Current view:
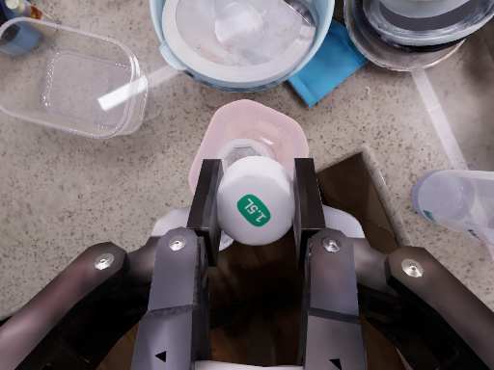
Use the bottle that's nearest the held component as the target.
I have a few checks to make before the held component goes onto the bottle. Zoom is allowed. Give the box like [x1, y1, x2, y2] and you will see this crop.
[170, 90, 320, 240]
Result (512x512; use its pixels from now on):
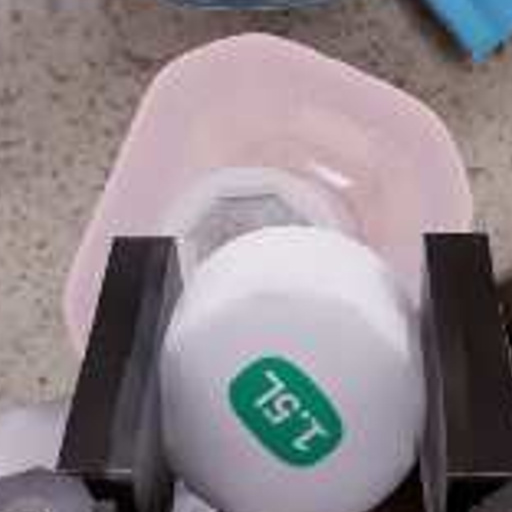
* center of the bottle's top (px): [252, 263]
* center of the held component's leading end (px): [295, 345]
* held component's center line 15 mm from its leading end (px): [290, 391]
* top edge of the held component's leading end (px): [294, 222]
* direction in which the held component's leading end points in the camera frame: [0.07, -0.32, 0.94]
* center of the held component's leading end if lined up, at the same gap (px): [238, 271]
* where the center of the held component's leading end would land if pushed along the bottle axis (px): [298, 324]
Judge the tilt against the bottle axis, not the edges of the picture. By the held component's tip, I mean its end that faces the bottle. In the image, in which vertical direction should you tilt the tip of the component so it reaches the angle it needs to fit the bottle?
Down
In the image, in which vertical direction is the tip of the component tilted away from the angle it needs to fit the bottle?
Up
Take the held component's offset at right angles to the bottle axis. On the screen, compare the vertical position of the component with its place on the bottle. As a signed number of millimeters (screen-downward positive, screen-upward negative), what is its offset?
+9.4 mm
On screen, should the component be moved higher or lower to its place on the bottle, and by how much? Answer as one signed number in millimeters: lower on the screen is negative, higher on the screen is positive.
+9.4 mm
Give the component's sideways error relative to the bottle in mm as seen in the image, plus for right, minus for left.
+7.2 mm
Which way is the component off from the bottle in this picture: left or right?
right
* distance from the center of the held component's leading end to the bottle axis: 11.8 mm
